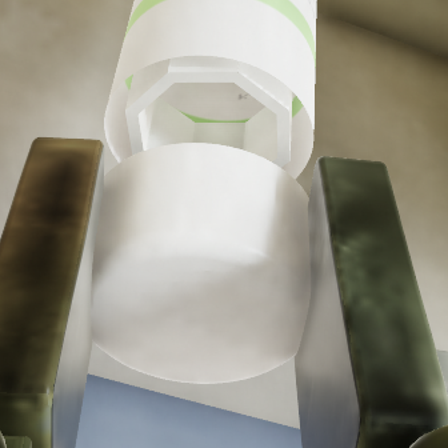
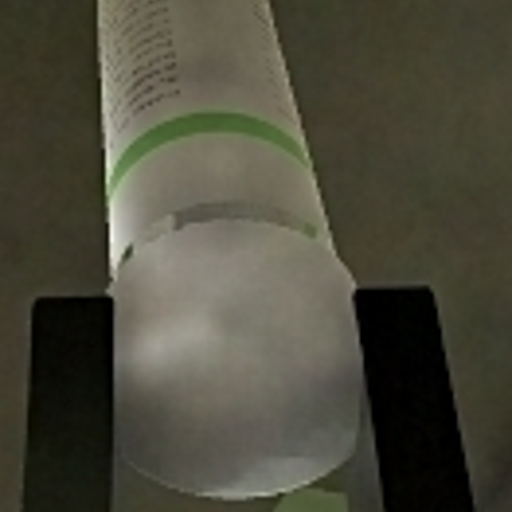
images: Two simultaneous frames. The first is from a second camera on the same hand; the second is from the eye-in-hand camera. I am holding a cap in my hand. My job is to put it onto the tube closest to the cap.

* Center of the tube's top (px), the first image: (208, 136)
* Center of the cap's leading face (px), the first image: (202, 221)
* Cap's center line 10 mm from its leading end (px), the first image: (197, 292)
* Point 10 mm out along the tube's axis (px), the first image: (201, 198)
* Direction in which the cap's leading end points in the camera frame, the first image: [0.04, -0.70, 0.71]
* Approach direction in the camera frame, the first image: [0.07, -0.70, 0.71]
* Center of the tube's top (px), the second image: (227, 288)
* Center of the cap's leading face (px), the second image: (231, 316)
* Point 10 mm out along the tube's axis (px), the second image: (236, 354)
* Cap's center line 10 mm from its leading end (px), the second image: (238, 391)
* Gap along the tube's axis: 9 mm
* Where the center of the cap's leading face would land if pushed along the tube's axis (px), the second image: (223, 255)
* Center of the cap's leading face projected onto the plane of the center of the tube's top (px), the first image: (209, 164)
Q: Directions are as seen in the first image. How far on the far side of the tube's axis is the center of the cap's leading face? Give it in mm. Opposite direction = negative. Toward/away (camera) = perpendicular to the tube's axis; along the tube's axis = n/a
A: 4
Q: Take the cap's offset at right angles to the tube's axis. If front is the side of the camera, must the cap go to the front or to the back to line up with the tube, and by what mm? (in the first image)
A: To the front, 4 mm.
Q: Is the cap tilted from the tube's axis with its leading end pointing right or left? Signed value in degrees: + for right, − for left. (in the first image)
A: -2
